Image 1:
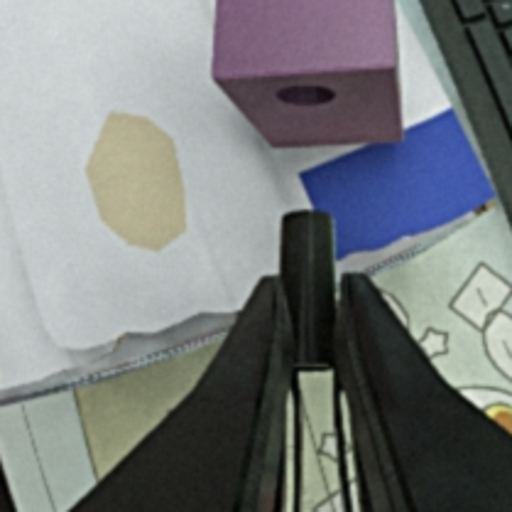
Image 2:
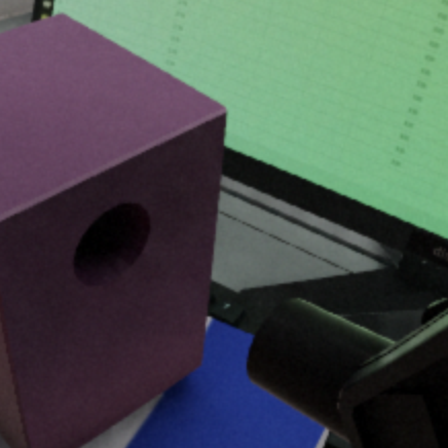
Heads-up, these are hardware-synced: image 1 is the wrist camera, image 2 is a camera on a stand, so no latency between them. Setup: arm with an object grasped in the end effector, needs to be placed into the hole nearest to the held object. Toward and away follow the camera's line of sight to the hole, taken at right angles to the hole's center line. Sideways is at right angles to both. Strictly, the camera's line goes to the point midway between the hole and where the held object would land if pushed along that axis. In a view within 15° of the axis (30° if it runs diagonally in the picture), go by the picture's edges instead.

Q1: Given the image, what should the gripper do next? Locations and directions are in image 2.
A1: Tilt the object's tail end 8° down in the image and 9° away from the camera, pivoting on its leading end. Shift the object 3.0 mm down in the image and 3.0 mm away from the camera. Then slide it straight in.
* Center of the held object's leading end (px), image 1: [307, 218]
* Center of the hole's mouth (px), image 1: [306, 95]
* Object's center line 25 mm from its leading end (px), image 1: [307, 366]
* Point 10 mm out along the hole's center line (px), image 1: [306, 147]
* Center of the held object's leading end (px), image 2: [278, 342]
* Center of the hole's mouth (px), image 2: [113, 245]
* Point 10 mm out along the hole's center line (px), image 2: [172, 295]
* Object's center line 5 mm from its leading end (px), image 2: [321, 365]
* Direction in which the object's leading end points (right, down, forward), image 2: [-0.67, -0.29, 0.68]
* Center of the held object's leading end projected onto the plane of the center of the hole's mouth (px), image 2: [118, 214]
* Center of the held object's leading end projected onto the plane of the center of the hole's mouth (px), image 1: [306, 87]
